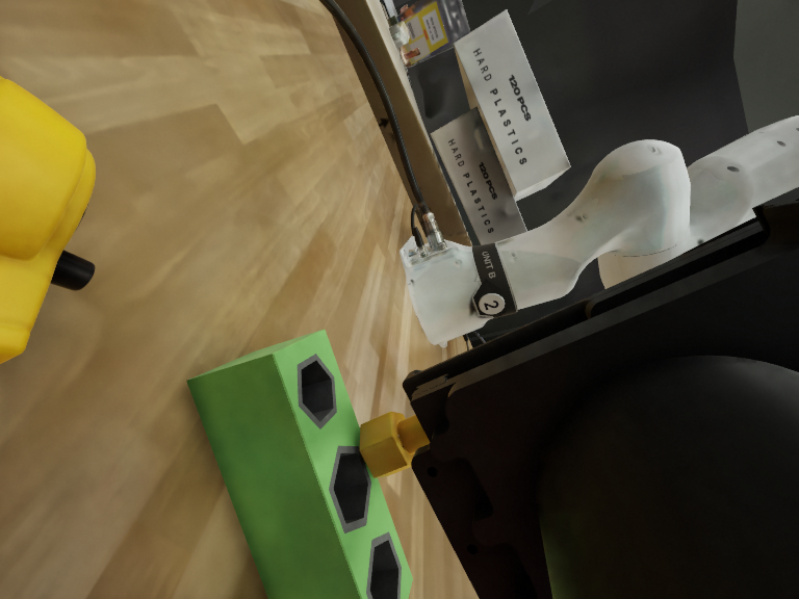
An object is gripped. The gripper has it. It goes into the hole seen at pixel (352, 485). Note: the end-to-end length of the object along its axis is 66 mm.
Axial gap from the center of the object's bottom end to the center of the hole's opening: 4 mm
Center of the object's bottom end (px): [373, 450]
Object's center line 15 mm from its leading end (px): [399, 439]
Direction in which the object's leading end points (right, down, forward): [-0.86, 0.45, 0.23]
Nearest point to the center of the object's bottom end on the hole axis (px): [360, 484]
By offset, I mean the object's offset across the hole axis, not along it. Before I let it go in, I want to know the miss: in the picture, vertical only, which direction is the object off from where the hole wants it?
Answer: Up
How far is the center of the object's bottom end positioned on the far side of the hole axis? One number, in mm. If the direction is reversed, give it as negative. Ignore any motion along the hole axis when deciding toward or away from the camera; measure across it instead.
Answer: +17
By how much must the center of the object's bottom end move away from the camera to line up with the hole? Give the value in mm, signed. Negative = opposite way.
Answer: -17
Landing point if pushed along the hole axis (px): [366, 452]
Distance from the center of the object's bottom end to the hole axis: 22 mm
